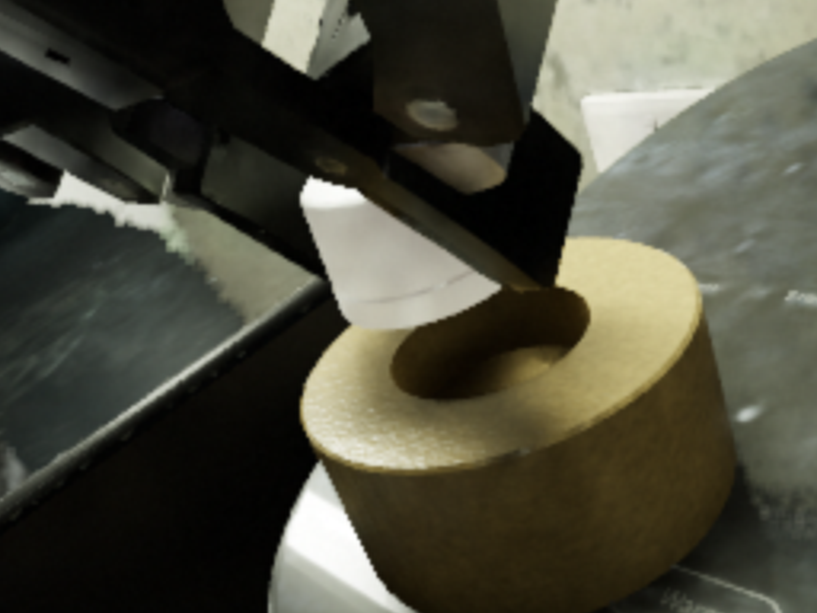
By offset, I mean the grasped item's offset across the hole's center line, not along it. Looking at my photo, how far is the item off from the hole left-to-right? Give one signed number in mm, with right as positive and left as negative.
-4.5 mm

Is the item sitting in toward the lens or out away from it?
out

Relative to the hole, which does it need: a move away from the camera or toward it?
toward
